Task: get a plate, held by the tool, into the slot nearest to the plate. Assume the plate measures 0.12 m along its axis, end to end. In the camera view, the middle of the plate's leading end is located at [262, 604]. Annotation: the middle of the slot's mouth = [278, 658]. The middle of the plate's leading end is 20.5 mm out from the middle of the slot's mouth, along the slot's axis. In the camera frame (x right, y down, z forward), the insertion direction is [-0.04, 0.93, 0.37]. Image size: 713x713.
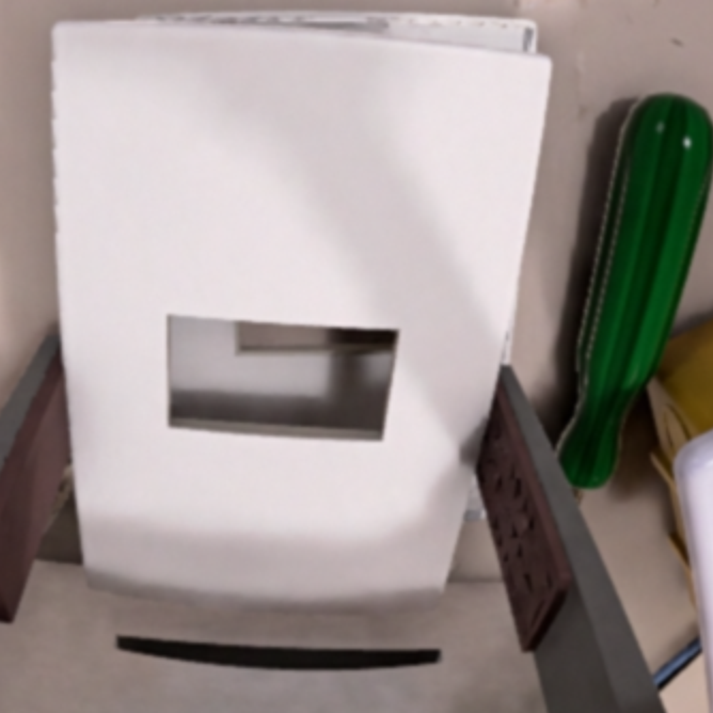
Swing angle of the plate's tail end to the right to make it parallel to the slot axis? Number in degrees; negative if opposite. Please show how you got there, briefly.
Leading end at [262, 604]
50 mm back along its center line: [276, 420]
If it were straight, that would be at [270, 413]
The difference has a component of 5.7 px to the right
At about 5.34 px/mm, that's 5.7 / 5.34 = 1.1 mm
Its tail end leans asin(1.1 / 50) = 1° that way, so its leading end points to the left
Final answer: -1
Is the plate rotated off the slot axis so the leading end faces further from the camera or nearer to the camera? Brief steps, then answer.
If it were straight, the plate would be seen about 46° from end-on
It's seen about 43° from end-on
Its tail end leans 46 - 43 = 3° nearer to the camera, so its leading end points further from the camera
Final answer: Further
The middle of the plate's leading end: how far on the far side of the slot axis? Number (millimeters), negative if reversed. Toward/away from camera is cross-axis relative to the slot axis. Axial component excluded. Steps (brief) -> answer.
Leading end at [262, 604], slot at [278, 658]
Gap along the axis ≈ 20.5 mm
Pushed straight in, it lands at [259, 663]
Its miss has a component of 6.2 px nearer to the camera
Scale that way ≈ 2.99 px/mm
Offset = 6.2 / 2.99 = 2.1 mm
Final answer: -2.1
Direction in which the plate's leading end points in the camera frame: [-0.06, 0.91, 0.41]
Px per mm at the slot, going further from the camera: 3.0
